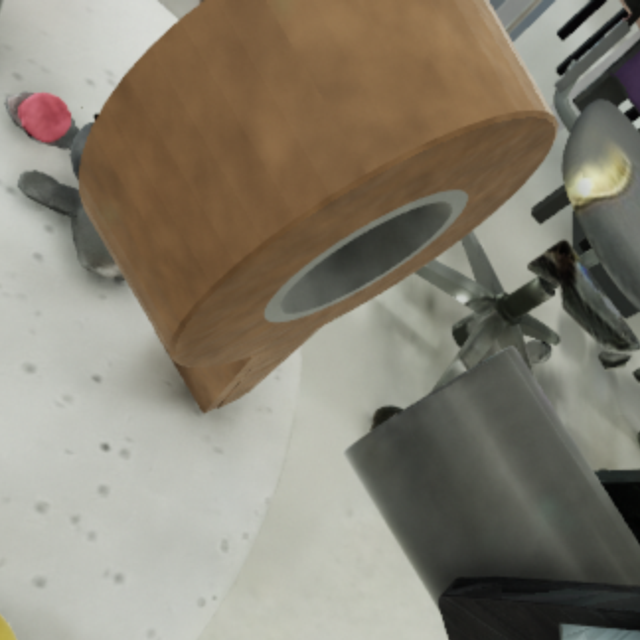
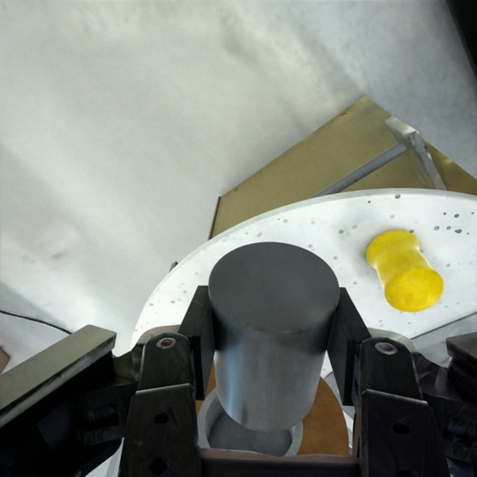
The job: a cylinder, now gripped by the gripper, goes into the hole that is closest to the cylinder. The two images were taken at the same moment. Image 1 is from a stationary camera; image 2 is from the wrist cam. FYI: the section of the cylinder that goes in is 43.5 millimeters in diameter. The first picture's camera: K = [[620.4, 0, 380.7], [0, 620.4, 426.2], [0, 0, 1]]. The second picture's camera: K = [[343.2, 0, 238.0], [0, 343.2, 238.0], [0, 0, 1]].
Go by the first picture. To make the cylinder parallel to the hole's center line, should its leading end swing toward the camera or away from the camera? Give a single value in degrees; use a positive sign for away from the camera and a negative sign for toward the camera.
-2.7
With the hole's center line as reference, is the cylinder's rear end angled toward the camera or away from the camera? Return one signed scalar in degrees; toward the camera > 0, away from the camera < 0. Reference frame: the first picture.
2.7
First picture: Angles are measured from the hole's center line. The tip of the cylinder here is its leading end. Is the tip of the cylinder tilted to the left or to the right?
The tip is tilted to the left.
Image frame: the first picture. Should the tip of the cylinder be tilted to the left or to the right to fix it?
The tip should be tilted to the right.
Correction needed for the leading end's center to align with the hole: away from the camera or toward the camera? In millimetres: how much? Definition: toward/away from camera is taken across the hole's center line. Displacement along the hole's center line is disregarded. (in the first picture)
Away, 6.2 mm
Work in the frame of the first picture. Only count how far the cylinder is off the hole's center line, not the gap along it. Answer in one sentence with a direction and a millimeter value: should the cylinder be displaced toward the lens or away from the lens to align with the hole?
It should be displaced 6.2 mm away from the lens.
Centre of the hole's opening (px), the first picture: [366, 261]
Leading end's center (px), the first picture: [426, 399]
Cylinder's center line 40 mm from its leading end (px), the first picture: [524, 556]
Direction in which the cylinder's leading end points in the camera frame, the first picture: [-0.53, -0.85, 0.03]
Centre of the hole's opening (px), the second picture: [249, 421]
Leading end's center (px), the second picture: [265, 382]
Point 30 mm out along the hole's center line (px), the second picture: [249, 385]
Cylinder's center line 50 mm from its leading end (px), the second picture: [270, 303]
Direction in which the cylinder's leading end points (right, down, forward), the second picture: [0.01, 0.81, 0.59]
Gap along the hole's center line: 33.6 mm
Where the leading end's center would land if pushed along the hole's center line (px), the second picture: [264, 423]
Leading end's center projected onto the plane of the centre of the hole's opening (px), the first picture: [348, 265]
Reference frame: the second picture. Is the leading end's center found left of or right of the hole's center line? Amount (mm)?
Right, 7.2 mm
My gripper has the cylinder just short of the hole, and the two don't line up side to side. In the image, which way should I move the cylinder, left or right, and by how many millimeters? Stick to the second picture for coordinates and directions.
Left, 7.2 mm
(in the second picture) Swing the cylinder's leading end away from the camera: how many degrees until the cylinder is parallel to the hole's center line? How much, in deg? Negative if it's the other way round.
-3.0
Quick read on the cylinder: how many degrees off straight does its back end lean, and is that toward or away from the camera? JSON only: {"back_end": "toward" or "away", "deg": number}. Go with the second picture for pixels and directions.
{"back_end": "toward", "deg": 3.0}
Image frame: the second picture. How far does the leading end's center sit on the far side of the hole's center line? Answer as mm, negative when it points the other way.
-0.7
